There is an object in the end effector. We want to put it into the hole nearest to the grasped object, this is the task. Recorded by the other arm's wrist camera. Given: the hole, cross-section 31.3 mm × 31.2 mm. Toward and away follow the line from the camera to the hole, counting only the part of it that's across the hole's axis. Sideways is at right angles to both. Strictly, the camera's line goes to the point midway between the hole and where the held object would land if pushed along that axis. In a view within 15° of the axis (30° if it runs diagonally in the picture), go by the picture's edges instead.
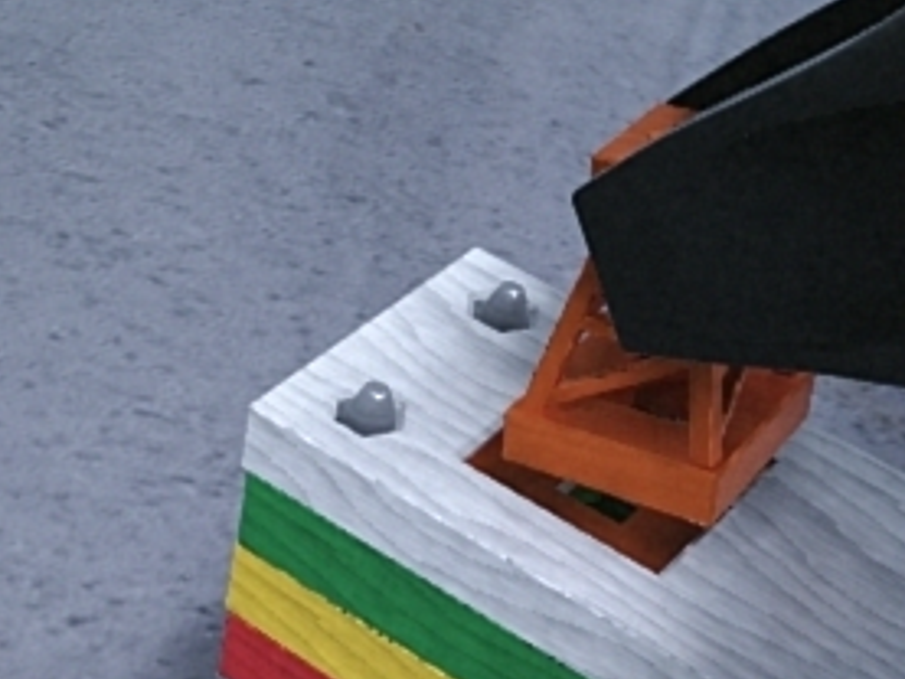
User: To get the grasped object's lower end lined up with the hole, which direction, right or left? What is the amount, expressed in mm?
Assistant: 4 mm left
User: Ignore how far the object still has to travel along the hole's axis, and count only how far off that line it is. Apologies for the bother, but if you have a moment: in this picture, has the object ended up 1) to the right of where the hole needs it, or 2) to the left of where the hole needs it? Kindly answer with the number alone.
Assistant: 1
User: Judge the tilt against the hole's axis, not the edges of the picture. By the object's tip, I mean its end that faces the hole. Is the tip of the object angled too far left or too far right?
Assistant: Too far right
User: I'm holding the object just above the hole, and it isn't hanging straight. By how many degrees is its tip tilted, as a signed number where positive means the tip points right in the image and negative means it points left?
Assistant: 11°
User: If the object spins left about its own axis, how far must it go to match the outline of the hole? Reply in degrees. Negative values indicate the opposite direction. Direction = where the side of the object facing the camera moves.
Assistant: 2
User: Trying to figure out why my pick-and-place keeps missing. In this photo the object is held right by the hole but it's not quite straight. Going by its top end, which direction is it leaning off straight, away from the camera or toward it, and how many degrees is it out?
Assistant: Away from the camera, 2°
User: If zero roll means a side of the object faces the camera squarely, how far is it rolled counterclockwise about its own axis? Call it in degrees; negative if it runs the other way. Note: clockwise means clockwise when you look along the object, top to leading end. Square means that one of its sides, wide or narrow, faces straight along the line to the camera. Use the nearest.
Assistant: -23
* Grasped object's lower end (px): (655, 440)
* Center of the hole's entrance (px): (617, 458)
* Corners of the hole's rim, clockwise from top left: (455, 456), (579, 355), (773, 461), (659, 574)
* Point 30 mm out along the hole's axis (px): (683, 268)
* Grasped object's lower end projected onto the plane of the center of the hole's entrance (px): (645, 467)
